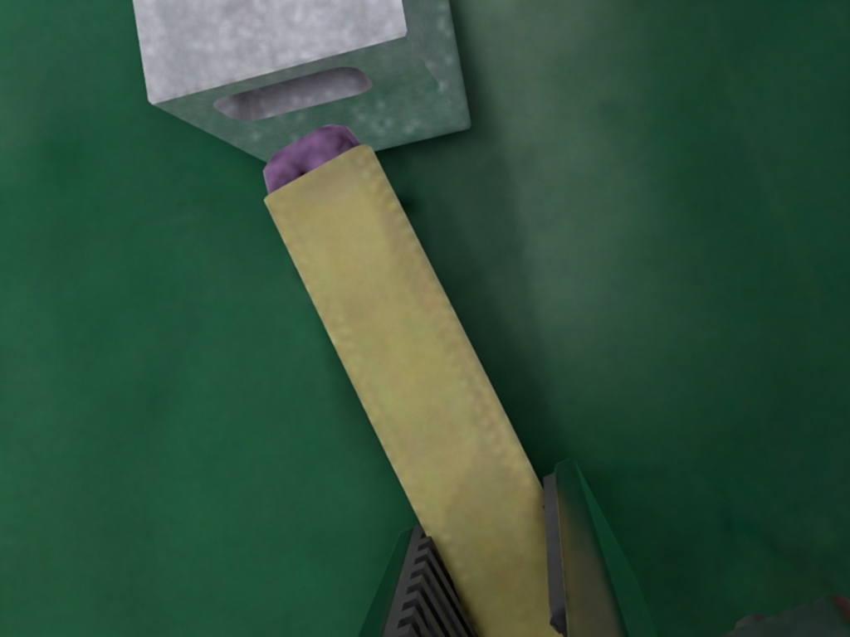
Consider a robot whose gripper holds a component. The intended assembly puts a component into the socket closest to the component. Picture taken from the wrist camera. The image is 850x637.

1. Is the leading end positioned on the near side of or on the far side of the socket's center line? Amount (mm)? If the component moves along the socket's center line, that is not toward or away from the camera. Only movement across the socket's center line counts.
Far side, 1.7 mm
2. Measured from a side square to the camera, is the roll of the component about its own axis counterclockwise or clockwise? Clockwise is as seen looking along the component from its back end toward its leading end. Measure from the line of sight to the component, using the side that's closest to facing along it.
Counterclockwise
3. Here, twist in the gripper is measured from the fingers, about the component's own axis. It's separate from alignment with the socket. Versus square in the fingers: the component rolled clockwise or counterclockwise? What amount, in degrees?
Clockwise, 3 degrees
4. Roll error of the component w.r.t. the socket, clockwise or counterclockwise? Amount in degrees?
Clockwise, 2 degrees
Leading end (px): (302, 142)
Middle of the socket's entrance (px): (293, 95)
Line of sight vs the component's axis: 72 degrees
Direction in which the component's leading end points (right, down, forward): [-0.44, -0.89, 0.06]
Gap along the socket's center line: 7.3 mm
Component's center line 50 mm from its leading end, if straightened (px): (353, 446)
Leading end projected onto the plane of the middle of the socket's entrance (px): (295, 99)
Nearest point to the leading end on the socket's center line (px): (301, 139)
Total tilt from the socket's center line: 16 degrees
